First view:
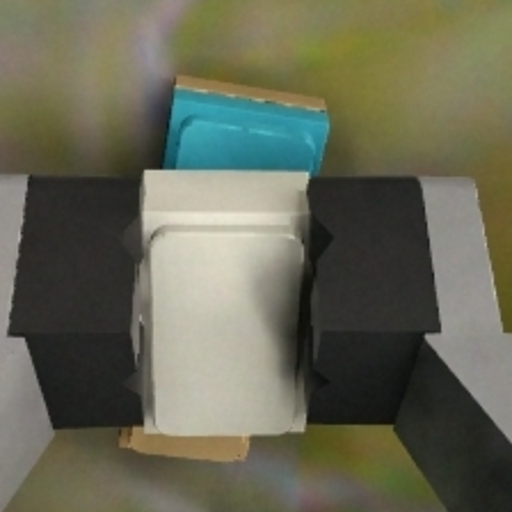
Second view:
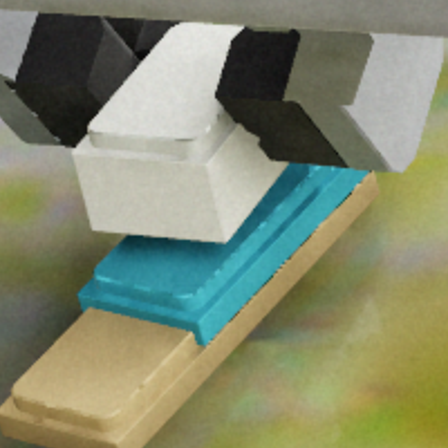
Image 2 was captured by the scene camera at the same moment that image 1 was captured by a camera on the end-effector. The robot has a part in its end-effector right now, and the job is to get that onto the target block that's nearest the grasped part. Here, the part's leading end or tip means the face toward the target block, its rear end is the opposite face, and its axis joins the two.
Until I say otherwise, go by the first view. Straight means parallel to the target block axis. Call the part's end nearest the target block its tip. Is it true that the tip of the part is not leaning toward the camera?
Yes
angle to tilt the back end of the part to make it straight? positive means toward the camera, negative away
-3°
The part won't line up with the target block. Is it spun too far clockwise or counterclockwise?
It's spun 9° too far counterclockwise.
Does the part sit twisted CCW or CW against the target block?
It sits twisted 9° CCW.
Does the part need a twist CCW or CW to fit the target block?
It needs a 9° twist CW.
